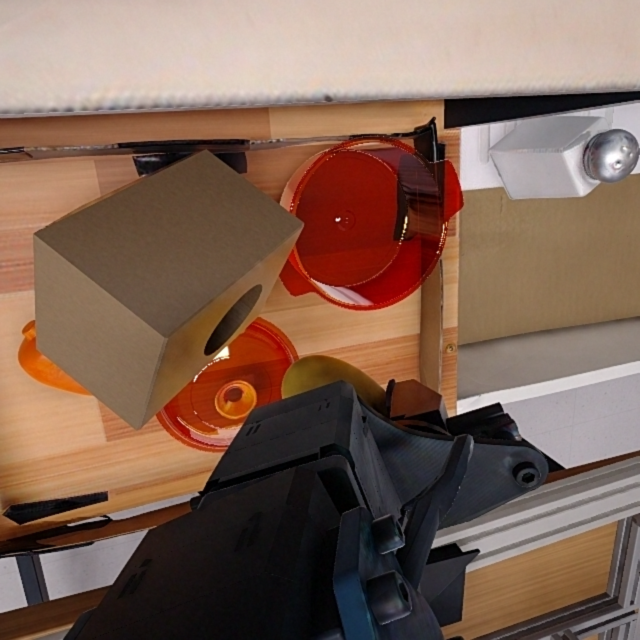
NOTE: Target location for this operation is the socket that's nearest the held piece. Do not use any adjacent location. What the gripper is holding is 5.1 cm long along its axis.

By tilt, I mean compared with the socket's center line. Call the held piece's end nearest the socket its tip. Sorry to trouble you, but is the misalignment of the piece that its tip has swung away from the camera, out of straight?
Yes

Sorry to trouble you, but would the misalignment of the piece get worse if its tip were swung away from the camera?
Yes

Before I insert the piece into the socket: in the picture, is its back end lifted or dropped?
Dropped

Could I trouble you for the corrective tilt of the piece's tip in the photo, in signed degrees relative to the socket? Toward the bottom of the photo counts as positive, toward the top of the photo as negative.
+4°

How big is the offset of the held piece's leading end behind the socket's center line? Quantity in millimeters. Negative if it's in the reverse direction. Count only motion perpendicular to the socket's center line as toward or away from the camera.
-4.7

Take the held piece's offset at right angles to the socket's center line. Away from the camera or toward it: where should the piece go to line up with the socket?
Away from it

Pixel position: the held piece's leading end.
[291, 366]

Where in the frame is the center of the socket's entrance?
[233, 320]

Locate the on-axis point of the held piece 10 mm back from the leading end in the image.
[310, 384]

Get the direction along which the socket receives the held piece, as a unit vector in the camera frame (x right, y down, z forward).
[-0.79, -0.61, 0.07]

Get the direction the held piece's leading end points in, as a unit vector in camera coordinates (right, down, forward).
[-0.73, -0.63, 0.25]

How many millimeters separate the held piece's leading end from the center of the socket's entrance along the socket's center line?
28.4 mm

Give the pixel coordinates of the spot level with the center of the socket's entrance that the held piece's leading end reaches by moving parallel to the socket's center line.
[230, 319]

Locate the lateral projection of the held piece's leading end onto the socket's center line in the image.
[292, 366]

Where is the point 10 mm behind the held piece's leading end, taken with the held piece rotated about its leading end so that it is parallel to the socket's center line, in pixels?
[312, 383]
